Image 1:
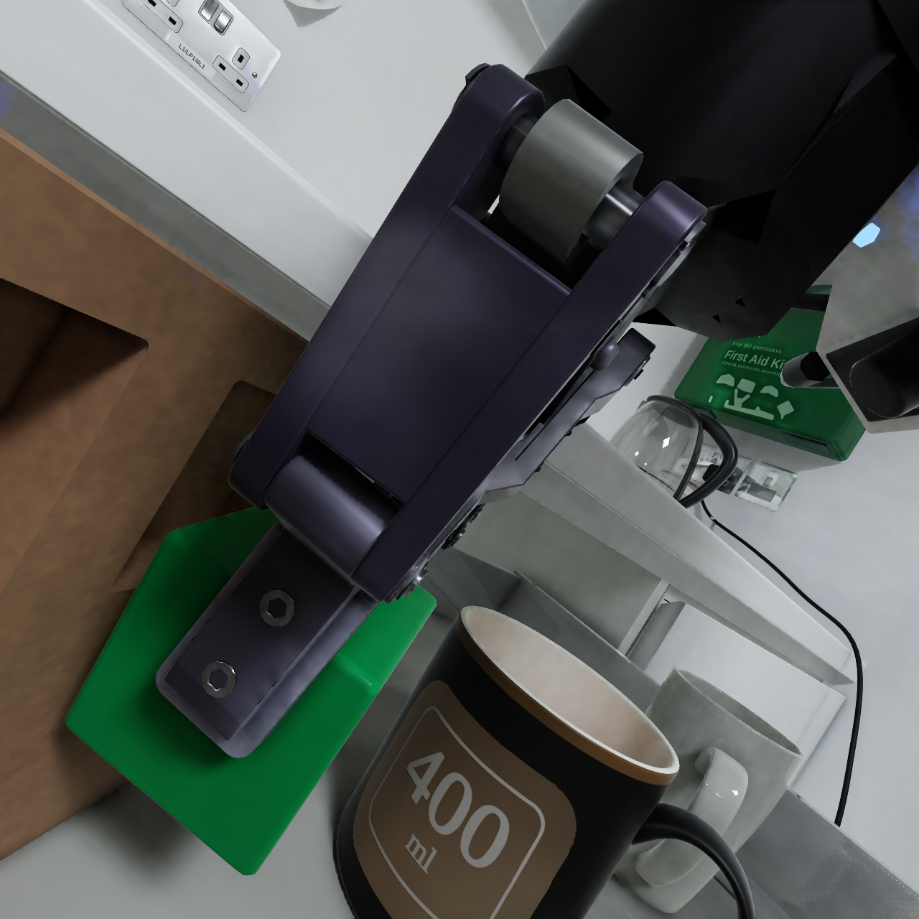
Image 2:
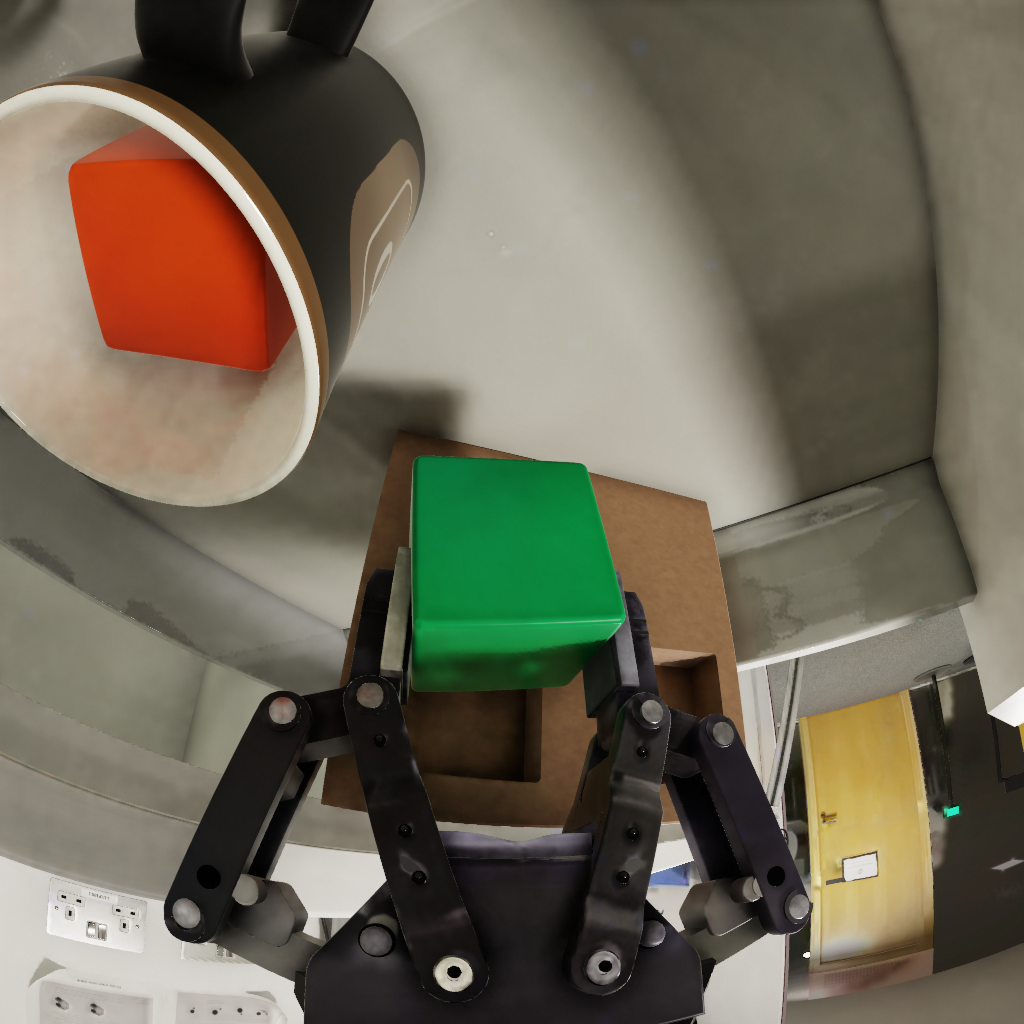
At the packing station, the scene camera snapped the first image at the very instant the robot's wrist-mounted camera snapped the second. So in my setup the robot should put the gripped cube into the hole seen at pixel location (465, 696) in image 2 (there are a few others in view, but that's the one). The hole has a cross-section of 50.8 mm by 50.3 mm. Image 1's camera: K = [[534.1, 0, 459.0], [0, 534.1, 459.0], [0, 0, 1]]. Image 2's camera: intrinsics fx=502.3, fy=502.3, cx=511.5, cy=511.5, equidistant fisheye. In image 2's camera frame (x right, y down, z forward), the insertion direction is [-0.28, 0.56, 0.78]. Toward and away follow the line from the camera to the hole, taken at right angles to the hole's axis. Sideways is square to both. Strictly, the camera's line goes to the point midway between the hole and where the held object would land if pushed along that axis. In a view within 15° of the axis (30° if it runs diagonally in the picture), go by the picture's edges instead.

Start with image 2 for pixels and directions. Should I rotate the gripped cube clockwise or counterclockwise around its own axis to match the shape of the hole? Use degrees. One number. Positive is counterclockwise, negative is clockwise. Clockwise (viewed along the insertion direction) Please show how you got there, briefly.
Across its leading end, its midline runs from x=409, y=619 to x=557, y=617
Matched to the hole, that would run from x=409, y=609 to x=557, y=627
So it's rolled about 9° counterclockwise
So: -9
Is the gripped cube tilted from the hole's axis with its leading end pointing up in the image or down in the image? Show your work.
Leading end at x=484, y=619
30 mm back along its center line: x=499, y=572
If it were straight, that would be at x=510, y=577
The difference has a component of 4.1 px up in the image
At about 3.21 px/mm, that's 4.1 / 3.21 = 1.3 mm
Its back end leans asin(1.3 / 30) = 2° that way, so its leading end points down in the image
So: Down
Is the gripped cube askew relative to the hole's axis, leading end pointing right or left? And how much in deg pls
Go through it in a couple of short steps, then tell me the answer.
Leading end at x=484, y=619
30 mm back along its center line: x=499, y=572
If it were straight, that would be at x=510, y=577
The difference has a component of 10.4 px left
At about 3.56 px/mm, that's 10.4 / 3.56 = 2.9 mm
Its back end leans asin(2.9 / 30) = 6° that way, so its leading end points right
So: 6 deg right
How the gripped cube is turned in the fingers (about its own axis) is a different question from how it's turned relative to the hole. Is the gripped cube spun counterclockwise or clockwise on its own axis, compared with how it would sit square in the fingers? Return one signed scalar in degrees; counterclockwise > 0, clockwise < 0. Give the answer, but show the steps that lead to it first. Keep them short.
Across its leading end, its midline runs from x=409, y=619 to x=557, y=617
Square in the fingers, that would run from x=409, y=611 to x=557, y=625
So it's rolled about 7° counterclockwise
So: 7
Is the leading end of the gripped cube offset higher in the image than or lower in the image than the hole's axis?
Higher
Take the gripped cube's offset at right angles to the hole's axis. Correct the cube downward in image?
Yes
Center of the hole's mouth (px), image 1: x=244, y=491
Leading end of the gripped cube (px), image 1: x=193, y=591
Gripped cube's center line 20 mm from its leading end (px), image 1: x=258, y=641
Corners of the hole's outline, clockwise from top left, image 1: x=237, y=378, x=339, y=421, x=248, y=569, x=105, y=593
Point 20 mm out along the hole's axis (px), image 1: x=306, y=536
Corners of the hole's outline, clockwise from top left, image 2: x=396, y=609, x=544, y=633, x=540, y=782, x=373, y=765
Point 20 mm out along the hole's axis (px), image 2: x=479, y=679
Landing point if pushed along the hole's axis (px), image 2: x=481, y=623
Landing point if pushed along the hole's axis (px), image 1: x=180, y=581
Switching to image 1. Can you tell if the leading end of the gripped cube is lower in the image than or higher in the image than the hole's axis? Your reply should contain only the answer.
Lower
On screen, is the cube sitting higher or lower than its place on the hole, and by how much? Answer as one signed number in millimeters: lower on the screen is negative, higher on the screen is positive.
-24.9 mm
